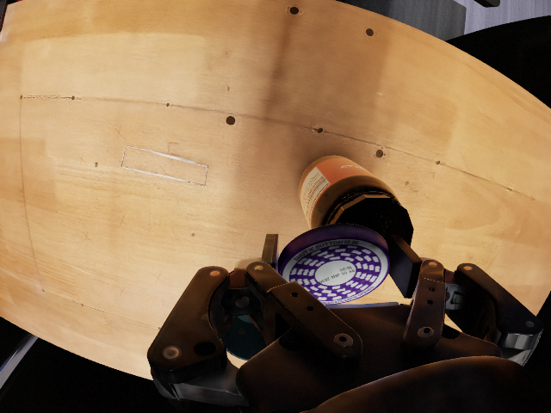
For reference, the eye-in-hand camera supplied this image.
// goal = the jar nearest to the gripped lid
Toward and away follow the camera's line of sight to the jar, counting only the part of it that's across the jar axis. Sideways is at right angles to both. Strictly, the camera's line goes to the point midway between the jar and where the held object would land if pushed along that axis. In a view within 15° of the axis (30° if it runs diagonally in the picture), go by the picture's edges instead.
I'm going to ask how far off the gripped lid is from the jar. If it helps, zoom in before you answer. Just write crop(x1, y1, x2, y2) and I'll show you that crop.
crop(220, 90, 510, 380)
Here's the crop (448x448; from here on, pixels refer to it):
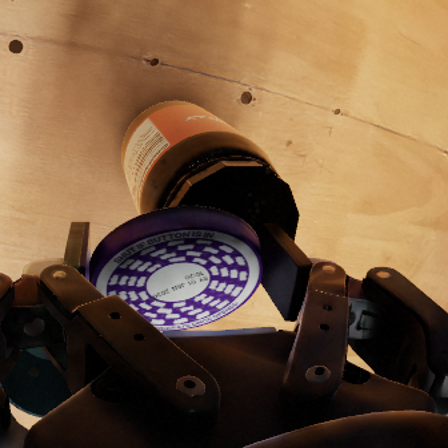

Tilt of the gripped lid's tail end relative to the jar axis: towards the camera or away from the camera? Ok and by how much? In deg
away, 16°

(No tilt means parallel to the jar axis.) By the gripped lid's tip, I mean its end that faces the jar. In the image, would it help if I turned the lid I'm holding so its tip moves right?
No

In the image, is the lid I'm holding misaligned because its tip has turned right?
Yes
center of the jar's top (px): (235, 233)
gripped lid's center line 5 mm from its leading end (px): (177, 278)
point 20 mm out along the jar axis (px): (252, 256)
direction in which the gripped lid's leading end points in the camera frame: [0.02, -0.63, 0.78]
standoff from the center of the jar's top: 12.6 mm
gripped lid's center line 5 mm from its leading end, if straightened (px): (178, 275)
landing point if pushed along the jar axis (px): (169, 253)
